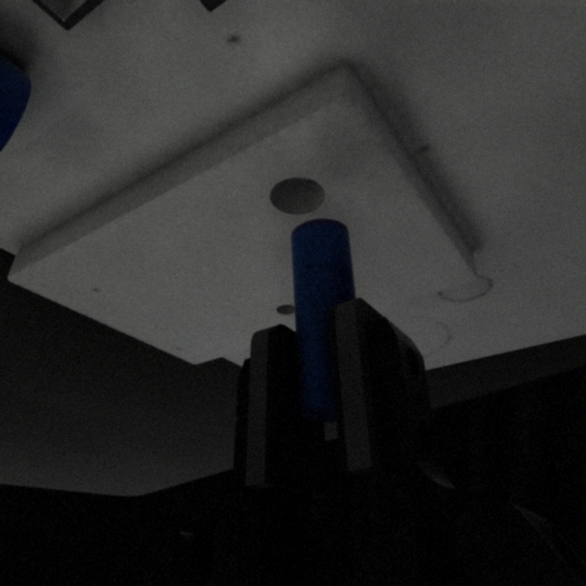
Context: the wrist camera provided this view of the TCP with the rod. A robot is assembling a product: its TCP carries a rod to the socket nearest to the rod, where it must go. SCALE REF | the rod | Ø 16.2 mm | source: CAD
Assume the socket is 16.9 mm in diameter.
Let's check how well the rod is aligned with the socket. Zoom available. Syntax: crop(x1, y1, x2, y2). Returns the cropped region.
crop(170, 100, 510, 440)
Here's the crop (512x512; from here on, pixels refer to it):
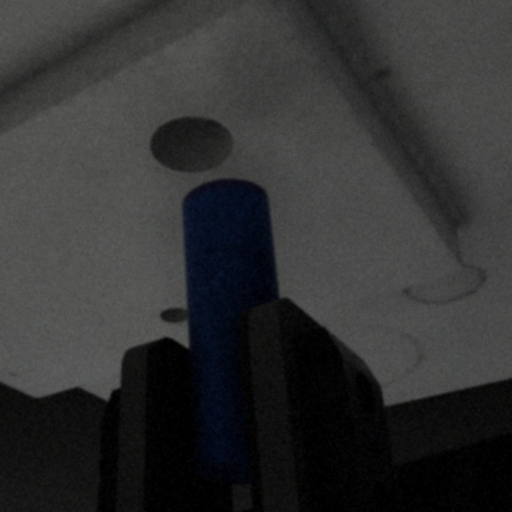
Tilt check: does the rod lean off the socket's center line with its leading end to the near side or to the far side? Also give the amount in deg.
0.5° to the near side
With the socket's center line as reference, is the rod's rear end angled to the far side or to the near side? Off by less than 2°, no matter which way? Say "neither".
neither
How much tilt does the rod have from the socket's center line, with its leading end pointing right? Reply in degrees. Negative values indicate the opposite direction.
-1.8
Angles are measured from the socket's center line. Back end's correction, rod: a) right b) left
b
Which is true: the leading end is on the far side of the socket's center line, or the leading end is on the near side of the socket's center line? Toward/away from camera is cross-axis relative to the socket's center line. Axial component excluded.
near side
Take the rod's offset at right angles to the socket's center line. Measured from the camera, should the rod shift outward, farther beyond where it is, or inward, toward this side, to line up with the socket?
Outward
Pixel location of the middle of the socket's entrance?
x=192, y=146
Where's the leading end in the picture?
x=225, y=201
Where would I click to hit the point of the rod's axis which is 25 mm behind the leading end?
x=234, y=320
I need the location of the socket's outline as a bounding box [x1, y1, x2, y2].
[150, 117, 233, 172]
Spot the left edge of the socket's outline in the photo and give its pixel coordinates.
x=149, y=147
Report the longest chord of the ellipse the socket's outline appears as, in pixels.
83
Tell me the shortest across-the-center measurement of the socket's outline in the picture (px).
55
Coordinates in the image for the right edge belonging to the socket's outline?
x=234, y=145
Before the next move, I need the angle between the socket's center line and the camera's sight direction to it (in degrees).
49.7
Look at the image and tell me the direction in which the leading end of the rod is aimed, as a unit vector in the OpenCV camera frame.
[-0.04, -0.87, 0.49]
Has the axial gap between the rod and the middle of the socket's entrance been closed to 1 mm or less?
no
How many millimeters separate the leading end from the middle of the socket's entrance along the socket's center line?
18.3 mm
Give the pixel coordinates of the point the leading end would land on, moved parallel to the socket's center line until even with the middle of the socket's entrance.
x=222, y=126
